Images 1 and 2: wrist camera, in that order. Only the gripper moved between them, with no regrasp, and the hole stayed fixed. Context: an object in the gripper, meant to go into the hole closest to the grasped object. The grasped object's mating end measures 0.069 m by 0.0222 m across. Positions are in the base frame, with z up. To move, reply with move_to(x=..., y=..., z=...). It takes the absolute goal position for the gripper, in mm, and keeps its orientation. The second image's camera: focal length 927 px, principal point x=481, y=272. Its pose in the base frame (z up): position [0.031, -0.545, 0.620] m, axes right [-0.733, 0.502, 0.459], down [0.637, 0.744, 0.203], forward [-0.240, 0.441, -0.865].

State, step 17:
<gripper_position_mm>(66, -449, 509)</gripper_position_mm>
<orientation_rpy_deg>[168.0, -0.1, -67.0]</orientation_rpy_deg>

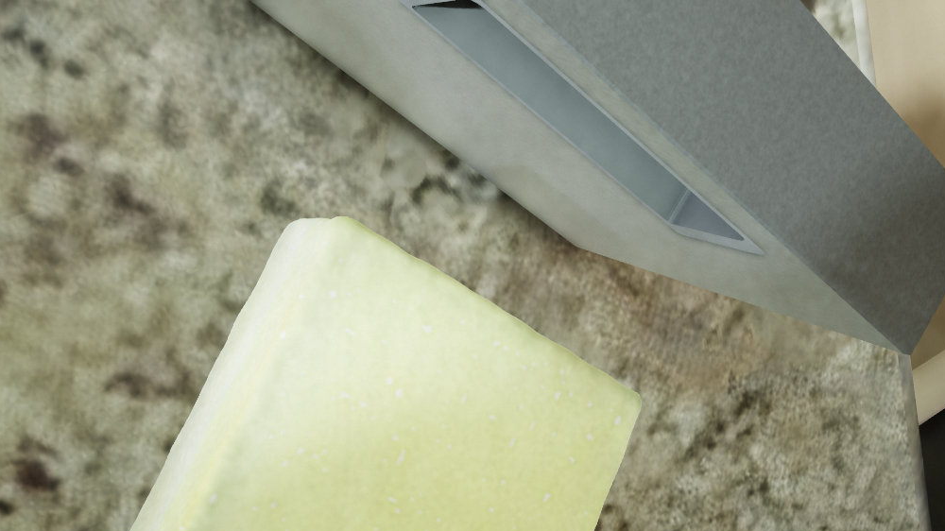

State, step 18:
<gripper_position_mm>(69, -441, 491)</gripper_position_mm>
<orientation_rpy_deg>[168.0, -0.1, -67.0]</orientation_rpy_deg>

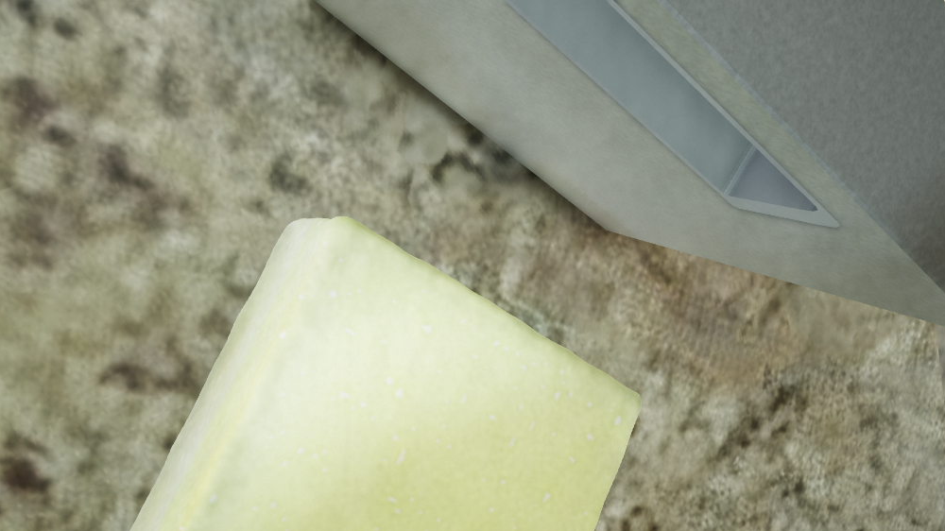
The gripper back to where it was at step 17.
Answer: move_to(x=66, y=-449, z=509)
